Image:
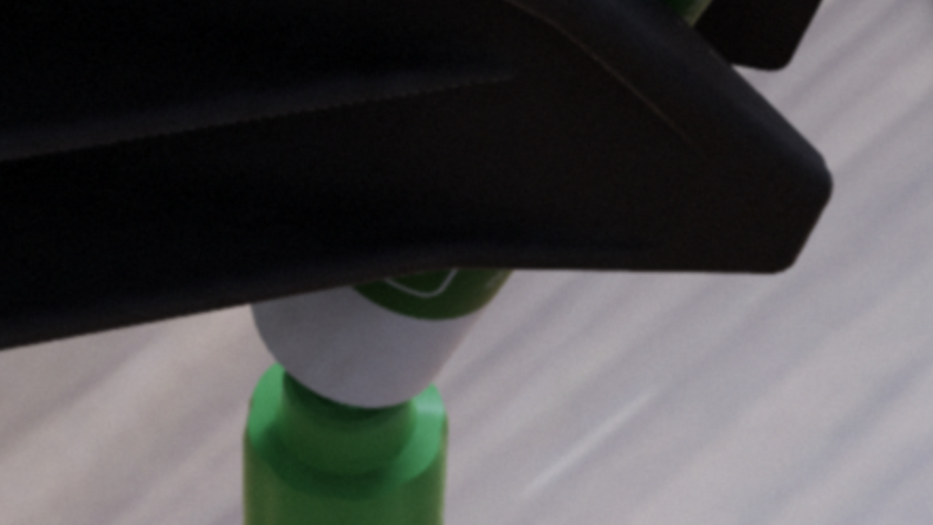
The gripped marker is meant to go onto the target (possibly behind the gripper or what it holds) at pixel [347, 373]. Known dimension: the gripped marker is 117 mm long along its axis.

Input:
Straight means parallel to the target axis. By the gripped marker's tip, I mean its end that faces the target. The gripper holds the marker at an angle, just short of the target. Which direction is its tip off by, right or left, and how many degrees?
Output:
Left, 20.5 degrees
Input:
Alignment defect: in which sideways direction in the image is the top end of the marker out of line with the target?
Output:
Right
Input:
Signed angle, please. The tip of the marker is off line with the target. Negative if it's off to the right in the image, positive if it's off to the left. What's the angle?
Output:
20.5°
